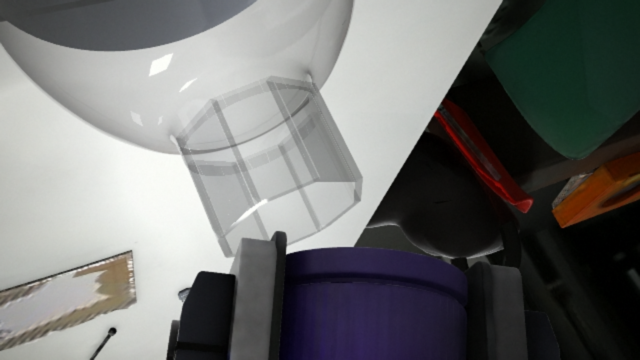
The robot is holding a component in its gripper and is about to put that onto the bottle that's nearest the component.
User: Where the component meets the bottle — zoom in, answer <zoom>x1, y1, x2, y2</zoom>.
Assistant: <zoom>130, 10, 480, 360</zoom>
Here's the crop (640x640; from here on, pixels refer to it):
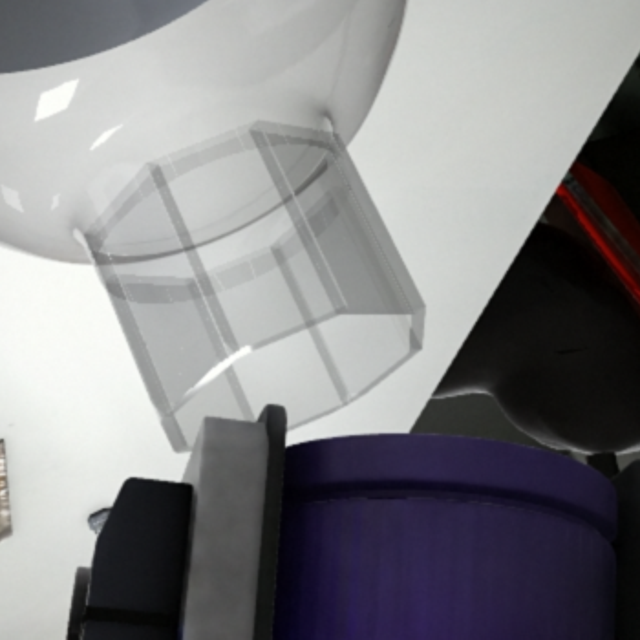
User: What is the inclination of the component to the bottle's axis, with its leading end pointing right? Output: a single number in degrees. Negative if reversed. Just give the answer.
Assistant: 27
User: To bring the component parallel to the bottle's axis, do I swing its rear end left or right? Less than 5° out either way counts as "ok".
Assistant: right
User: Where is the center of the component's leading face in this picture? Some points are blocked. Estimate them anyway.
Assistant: (430, 487)
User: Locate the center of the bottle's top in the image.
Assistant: (298, 382)
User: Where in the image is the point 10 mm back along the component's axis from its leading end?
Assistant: (425, 603)
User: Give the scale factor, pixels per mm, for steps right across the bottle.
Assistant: 11.2
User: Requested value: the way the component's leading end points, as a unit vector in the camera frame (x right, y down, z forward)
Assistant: [0.06, -0.92, 0.38]
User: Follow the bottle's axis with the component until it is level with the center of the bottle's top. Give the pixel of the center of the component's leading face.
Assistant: (365, 353)
